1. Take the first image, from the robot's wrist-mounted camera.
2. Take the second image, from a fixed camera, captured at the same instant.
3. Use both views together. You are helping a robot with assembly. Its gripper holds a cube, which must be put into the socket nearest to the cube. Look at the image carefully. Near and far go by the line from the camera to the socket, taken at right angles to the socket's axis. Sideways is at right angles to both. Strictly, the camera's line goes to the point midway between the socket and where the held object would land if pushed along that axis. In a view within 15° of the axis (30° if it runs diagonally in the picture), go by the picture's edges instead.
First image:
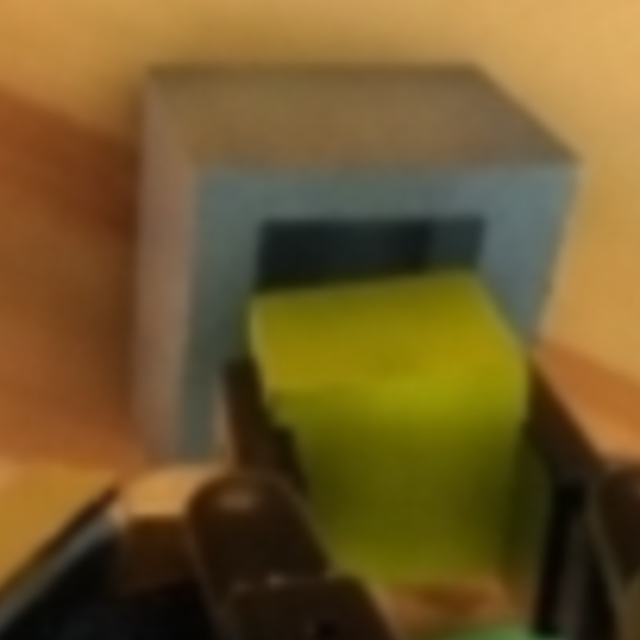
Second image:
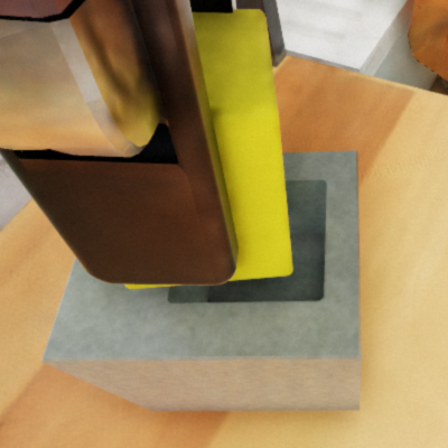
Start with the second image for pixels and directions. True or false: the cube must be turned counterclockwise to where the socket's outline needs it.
False
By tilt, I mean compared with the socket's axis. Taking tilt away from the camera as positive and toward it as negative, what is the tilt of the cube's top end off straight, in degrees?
+5°
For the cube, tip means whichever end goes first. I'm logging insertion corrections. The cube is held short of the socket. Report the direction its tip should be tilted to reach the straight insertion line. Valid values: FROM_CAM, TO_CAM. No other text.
FROM_CAM
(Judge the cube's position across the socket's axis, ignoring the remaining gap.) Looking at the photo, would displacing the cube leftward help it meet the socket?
No
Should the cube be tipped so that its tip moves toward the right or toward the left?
Its tip should move toward the right.
